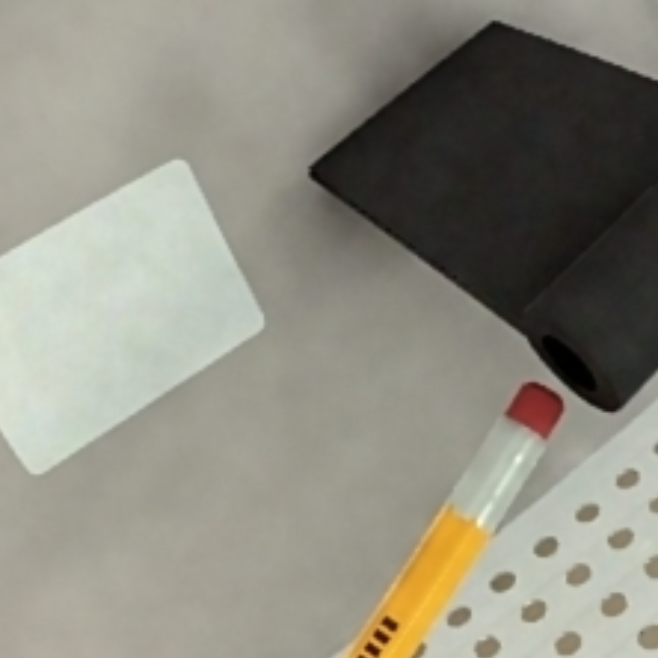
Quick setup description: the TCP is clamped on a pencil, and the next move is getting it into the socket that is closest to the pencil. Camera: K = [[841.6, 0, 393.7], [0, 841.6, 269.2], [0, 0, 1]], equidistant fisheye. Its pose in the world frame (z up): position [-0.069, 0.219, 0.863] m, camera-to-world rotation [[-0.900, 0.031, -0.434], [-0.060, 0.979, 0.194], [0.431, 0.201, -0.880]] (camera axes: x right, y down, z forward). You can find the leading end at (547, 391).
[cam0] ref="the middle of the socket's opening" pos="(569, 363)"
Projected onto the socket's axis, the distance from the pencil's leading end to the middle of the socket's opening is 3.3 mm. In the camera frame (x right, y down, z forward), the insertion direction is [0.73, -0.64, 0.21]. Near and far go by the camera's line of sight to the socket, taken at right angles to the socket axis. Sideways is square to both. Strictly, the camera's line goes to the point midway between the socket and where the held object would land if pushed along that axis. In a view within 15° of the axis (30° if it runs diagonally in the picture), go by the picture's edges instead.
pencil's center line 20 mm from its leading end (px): (467, 520)
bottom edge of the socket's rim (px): (595, 390)
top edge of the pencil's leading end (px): (526, 378)
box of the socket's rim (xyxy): [541, 335, 596, 391]
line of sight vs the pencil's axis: 79.5°
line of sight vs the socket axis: 73.4°
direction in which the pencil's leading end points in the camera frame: [0.54, -0.82, 0.21]
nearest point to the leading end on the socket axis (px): (551, 381)
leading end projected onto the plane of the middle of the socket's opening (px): (564, 374)
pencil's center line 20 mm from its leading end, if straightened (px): (437, 496)
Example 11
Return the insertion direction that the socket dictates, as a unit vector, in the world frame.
[-0.77, -0.63, 0.00]
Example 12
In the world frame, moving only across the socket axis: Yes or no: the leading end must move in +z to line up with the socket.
yes
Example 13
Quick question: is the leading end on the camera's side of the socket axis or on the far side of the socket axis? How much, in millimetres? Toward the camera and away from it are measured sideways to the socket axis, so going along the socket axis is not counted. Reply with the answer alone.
4.9 mm to the far side
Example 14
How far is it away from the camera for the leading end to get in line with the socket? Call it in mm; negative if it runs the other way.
-4.9
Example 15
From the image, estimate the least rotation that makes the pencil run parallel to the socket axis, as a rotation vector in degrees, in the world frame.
[-4, 5, -13]
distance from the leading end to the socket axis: 4.9 mm
